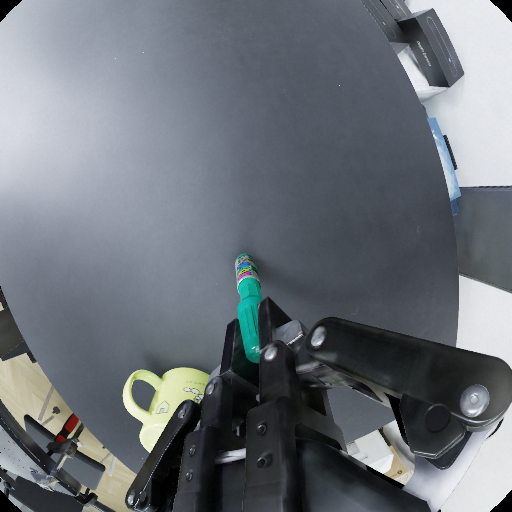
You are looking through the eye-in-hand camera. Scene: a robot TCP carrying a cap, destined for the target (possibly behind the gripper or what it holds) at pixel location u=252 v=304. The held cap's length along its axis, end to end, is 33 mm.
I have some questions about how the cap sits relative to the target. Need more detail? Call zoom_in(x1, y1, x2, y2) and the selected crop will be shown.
zoom_in(200, 260, 300, 360)
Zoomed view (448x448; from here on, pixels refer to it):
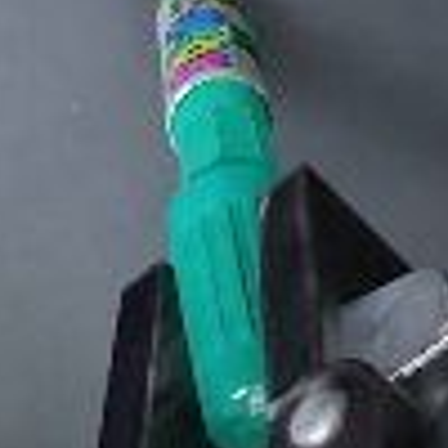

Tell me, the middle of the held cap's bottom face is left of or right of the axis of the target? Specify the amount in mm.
Left, 0.2 mm

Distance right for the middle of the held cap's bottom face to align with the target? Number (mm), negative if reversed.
+0.2

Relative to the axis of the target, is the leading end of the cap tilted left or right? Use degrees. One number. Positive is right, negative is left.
-1.0

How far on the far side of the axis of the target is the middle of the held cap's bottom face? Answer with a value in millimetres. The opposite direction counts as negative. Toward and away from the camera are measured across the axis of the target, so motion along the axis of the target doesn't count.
+0.4

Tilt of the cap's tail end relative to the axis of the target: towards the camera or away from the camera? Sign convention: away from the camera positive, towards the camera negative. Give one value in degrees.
+22.2

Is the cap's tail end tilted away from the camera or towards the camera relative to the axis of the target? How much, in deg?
Away, 22.2°
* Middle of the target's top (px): [234, 201]
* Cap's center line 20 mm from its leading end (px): [260, 340]
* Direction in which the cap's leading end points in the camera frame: [-0.15, -0.53, 0.84]
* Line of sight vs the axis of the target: 22.3°
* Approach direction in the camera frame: [-0.08, -0.18, 0.98]
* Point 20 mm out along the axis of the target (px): [246, 268]
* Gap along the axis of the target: 3.7 mm
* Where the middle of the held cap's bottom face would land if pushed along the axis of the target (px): [233, 203]
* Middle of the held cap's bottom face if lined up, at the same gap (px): [236, 212]
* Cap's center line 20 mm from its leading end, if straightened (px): [247, 287]
